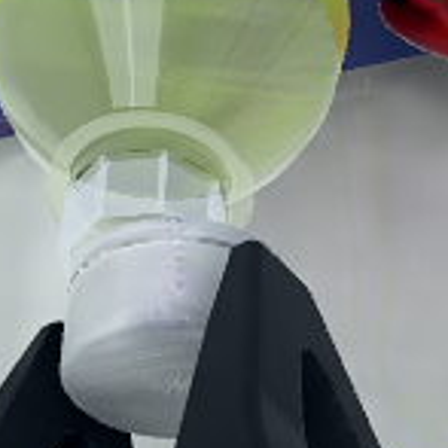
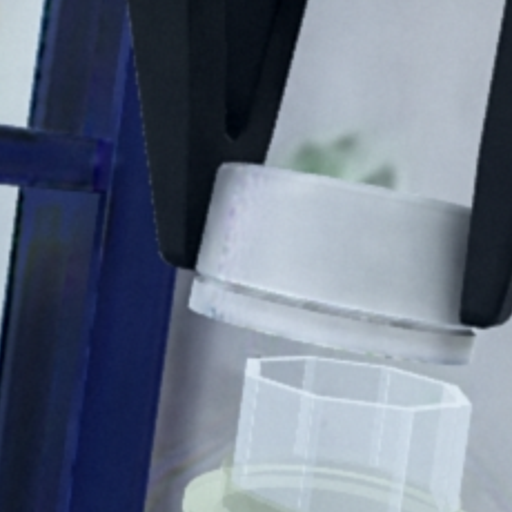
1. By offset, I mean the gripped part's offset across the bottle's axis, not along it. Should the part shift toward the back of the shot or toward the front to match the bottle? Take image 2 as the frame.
Toward the front
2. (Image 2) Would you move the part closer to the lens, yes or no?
Yes
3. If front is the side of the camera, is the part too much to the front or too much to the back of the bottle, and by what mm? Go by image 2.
Too much to the back, 4.1 mm.
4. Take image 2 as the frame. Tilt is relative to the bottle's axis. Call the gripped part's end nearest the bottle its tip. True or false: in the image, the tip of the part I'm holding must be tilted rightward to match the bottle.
True
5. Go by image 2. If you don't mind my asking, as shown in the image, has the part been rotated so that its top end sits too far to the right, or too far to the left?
Its top end sits 3° too far to the right.
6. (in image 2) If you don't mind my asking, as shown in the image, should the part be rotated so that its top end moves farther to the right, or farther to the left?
Its top end should move 3° farther to the left.
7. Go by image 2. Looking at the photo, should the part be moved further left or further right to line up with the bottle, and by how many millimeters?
Further right, 3.3 mm
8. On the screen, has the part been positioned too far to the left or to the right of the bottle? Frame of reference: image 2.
It has been positioned too far to the left.
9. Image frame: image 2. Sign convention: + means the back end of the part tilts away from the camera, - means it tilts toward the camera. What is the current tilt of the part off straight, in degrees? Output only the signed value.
+3
